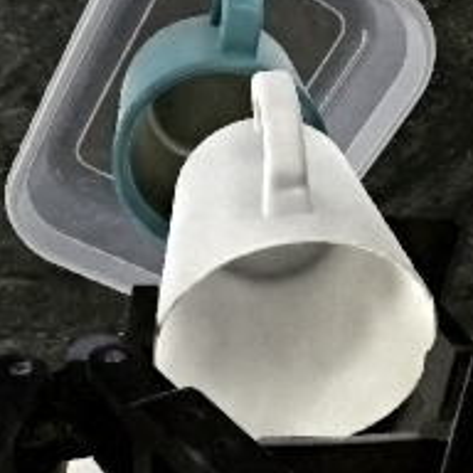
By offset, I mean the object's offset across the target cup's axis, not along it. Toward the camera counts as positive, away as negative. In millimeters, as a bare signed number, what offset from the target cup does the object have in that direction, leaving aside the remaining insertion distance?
-11.9
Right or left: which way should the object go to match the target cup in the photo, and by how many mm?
Left, 12.4 mm
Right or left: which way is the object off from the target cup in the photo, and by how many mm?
Right, 12.4 mm
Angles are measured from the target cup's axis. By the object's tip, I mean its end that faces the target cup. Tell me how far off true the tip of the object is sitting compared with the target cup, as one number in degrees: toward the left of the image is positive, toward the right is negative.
-1.8°
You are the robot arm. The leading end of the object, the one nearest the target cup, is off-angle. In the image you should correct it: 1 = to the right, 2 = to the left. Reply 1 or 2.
2
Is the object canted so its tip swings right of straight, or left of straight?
Right
